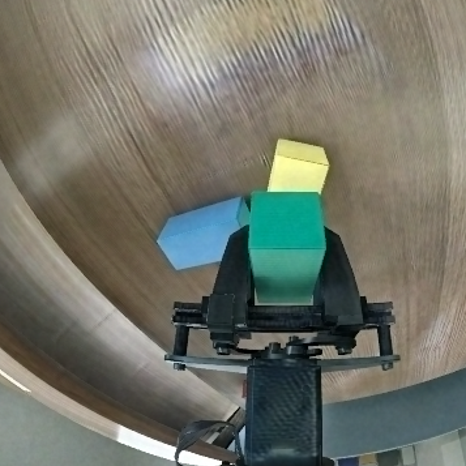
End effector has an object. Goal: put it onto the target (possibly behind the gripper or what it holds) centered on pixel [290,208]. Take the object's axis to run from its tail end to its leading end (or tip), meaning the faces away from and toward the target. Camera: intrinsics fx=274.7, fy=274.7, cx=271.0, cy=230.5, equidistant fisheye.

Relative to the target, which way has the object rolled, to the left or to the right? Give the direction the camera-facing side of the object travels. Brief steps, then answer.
Across its leading end, its midline runs from x=256, y=230 to x=313, y=230
Matched to the target, that would run from x=256, y=227 to x=312, y=233
So it's rolled about 11° to the left
Final answer: left

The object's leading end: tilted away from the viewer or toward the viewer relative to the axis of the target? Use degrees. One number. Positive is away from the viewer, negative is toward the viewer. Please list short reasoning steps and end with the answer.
If it were straight, the object would be seen about 37° from end-on
It's seen about 55° from end-on
Its tail end leans 55 - 37 = 18° away from the viewer, so its leading end points toward the viewer
Final answer: -18

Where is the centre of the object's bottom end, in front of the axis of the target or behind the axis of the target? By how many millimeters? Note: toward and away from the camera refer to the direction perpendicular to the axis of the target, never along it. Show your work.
Leading end at x=284, y=230, target at x=290, y=208
Gap along the axis ≈ 17.9 mm
Pushed straight on, it lands at x=284, y=211
Its miss has a component of 2.8 px away from the viewer
Scale that way ≈ 1.49 px/mm
Offset = 2.8 / 1.49 = 1.9 mm
Final answer: 1.9 mm behind

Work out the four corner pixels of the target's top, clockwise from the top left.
x=276, y=153, x=330, y=165, x=302, y=252, x=257, y=245

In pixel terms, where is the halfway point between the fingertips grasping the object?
x=284, y=238

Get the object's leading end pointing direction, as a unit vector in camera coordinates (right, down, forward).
[0.02, -0.82, 0.57]

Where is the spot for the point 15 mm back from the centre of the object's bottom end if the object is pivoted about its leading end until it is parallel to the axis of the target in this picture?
x=284, y=249

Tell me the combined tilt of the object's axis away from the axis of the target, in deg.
19
